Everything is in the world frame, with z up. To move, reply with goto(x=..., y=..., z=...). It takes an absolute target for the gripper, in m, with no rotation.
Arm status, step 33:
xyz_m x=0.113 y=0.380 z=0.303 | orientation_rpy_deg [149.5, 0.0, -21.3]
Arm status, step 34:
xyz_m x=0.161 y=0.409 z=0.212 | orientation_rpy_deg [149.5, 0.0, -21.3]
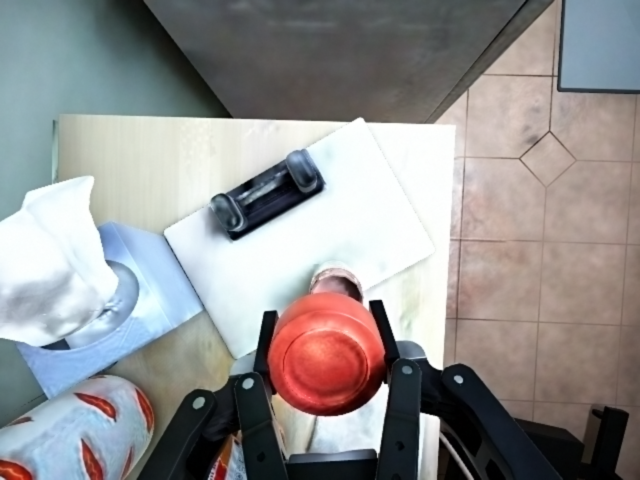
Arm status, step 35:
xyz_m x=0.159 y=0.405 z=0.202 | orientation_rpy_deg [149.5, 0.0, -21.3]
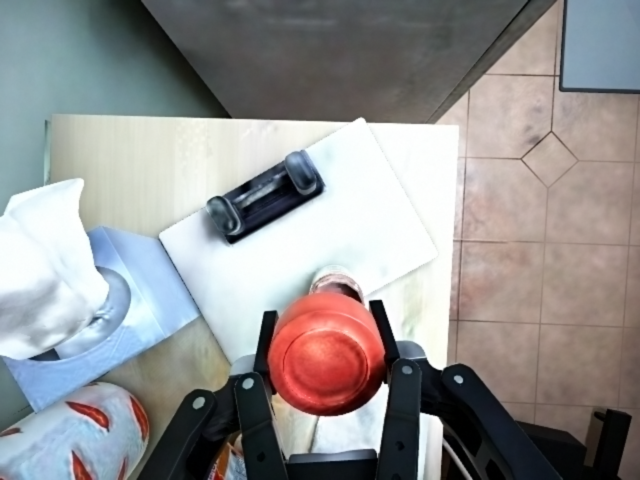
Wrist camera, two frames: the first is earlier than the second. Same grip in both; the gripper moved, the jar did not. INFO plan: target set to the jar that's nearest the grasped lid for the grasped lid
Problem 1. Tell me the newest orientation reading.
[149.5, 0.0, -21.3]

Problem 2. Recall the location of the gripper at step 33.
x=0.113 y=0.380 z=0.303

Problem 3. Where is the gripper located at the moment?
x=0.159 y=0.405 z=0.202

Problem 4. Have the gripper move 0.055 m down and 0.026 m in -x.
goto(x=0.133, y=0.405, z=0.147)
